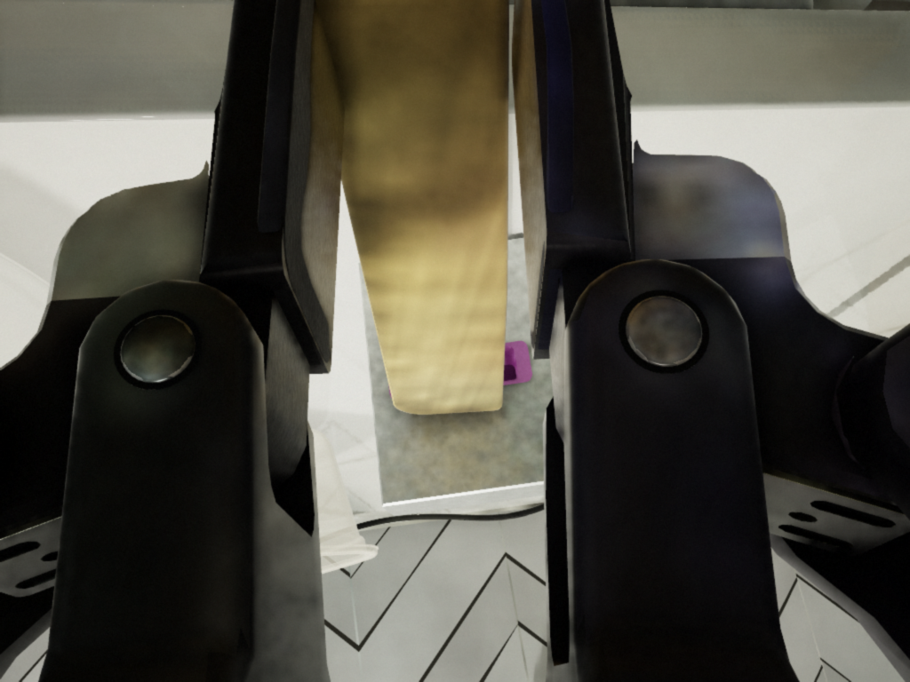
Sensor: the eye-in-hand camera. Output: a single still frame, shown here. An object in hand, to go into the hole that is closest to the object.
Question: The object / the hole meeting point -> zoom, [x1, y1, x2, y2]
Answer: [280, 270, 580, 570]
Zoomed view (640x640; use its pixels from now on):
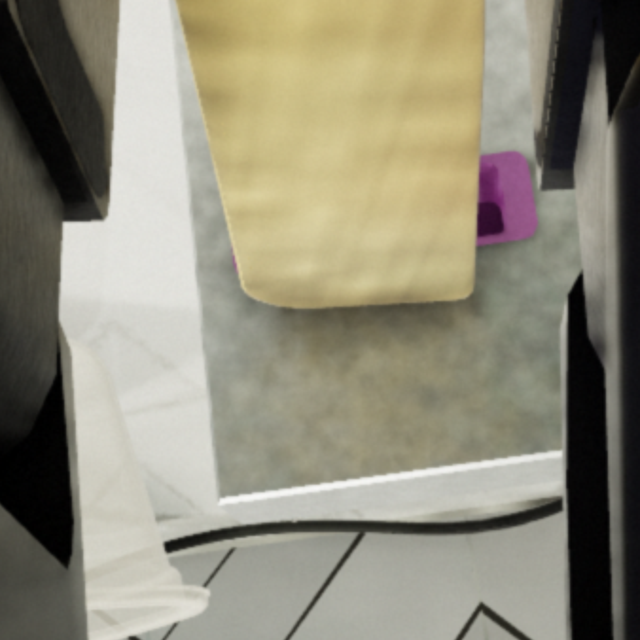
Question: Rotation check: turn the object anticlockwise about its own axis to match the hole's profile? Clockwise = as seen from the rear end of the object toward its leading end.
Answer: Yes
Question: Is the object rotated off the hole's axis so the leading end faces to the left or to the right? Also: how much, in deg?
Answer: Left, 5°
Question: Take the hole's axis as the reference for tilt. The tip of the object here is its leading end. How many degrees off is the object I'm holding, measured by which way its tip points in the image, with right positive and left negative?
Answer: -5°
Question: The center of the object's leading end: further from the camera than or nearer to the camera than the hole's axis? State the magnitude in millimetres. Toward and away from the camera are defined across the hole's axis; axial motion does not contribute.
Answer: Nearer, 8.1 mm
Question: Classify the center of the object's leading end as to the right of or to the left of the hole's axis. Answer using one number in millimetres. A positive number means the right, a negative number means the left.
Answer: -5.8
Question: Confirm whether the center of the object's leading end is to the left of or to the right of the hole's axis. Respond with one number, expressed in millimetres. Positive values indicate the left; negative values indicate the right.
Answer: 5.8
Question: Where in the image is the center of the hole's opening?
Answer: (381, 214)
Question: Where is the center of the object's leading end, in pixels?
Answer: (356, 284)
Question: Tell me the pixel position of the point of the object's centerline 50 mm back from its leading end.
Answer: (353, 155)
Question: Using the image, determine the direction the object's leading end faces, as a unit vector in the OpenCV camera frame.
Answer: [0.00, 0.33, 0.94]
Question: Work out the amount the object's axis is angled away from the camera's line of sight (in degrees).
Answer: 15°
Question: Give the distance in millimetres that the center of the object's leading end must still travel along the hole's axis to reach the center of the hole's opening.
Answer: 0.8 mm
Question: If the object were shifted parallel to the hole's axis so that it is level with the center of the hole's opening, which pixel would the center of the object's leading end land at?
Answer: (356, 285)
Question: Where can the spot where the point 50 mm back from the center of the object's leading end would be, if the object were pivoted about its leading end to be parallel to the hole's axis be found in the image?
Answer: (310, 161)
